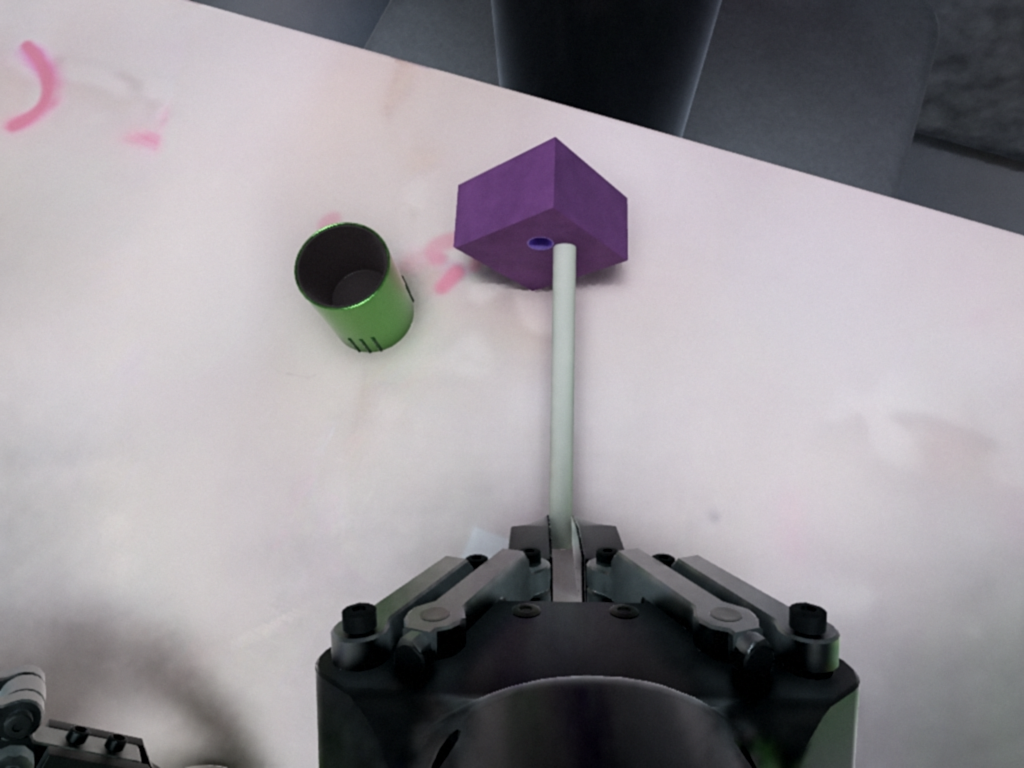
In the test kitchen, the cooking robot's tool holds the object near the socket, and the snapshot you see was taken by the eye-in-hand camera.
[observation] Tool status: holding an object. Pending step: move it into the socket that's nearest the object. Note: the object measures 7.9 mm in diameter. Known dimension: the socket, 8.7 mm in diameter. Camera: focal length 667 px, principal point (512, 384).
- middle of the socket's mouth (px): (540, 243)
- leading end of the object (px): (564, 246)
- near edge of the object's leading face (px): (565, 242)
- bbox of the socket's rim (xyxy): [528, 237, 552, 249]
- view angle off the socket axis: 61 degrees
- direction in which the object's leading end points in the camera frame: [0.02, -0.99, 0.10]
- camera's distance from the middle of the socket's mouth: 24.9 cm
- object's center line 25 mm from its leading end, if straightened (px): (563, 312)
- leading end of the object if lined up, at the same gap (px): (540, 256)
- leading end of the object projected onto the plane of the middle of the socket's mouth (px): (565, 233)

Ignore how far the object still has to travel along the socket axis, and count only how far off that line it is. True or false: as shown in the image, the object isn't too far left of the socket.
True

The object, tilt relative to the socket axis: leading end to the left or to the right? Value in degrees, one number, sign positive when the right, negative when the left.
-1

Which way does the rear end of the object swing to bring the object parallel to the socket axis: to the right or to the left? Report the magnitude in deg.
1 degree left

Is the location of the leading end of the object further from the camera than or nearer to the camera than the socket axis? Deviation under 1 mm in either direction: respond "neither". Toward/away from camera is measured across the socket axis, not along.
nearer

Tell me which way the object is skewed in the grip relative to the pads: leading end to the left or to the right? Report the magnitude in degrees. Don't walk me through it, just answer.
2 degrees right

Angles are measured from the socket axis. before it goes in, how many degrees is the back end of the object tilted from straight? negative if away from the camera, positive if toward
-12°

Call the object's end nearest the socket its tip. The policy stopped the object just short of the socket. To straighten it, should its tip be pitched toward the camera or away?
Its tip should be pitched away from the camera.
